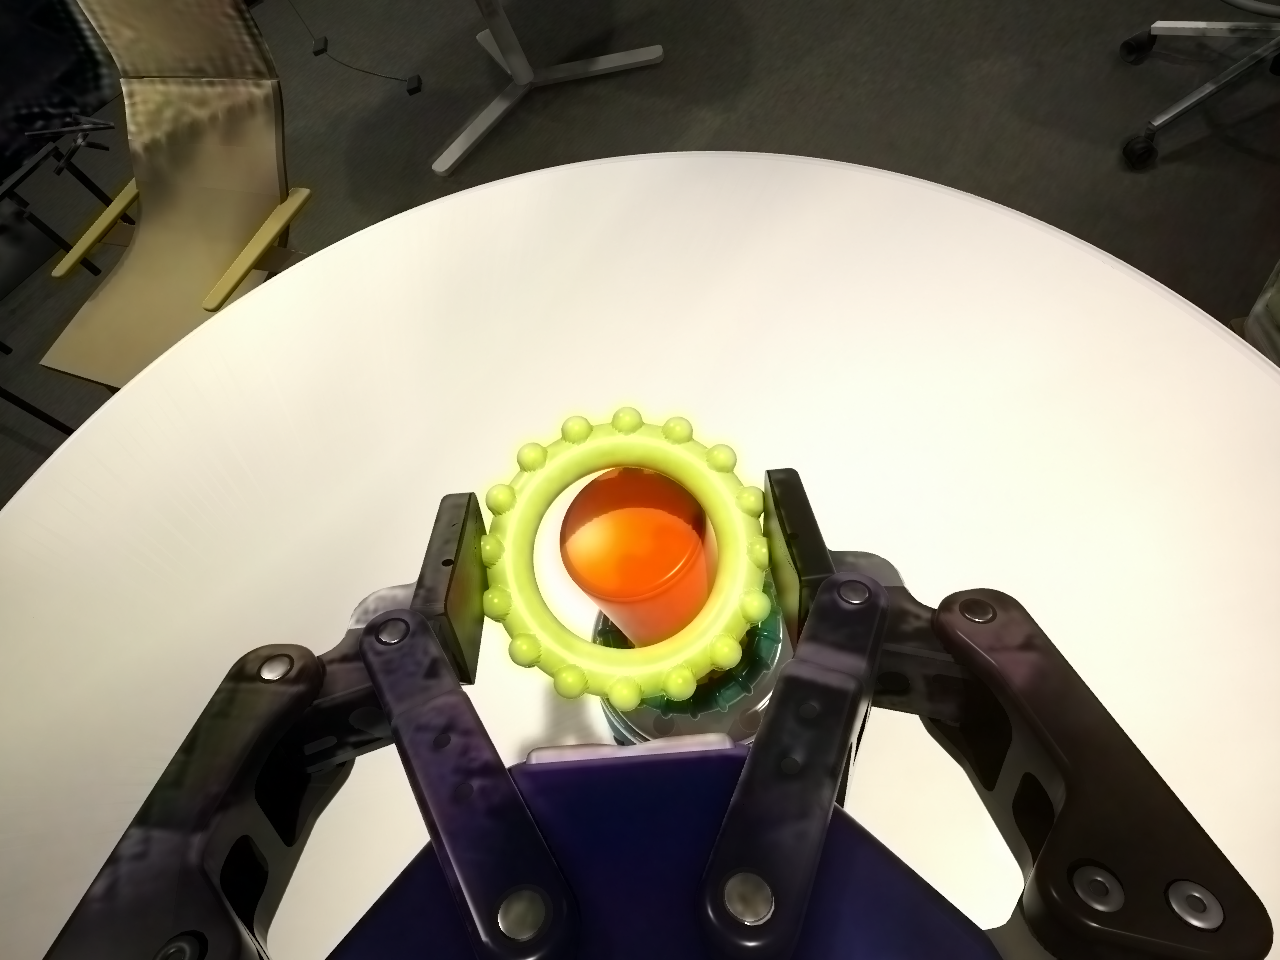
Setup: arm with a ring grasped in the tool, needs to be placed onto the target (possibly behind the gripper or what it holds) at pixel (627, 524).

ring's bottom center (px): (626, 560)
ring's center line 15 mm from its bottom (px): (625, 550)
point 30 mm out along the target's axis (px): (589, 467)
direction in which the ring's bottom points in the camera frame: [0.01, 0.24, 0.97]
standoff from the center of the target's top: 13 mm
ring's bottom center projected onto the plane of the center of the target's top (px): (642, 581)
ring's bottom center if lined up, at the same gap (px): (612, 501)
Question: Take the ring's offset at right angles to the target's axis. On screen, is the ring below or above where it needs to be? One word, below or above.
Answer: below
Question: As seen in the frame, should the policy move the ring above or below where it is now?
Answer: Above
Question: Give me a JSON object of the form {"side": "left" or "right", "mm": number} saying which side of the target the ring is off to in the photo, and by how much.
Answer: {"side": "right", "mm": 4}
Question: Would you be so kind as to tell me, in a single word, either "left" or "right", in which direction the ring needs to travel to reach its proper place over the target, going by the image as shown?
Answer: left
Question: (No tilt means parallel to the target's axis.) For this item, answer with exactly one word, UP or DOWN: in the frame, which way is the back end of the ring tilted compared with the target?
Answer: DOWN
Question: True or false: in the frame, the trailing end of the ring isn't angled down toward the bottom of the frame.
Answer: False
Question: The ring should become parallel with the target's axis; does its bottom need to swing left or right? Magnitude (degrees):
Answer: right, 15°
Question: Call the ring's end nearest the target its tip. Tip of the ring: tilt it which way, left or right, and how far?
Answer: 15° to the right
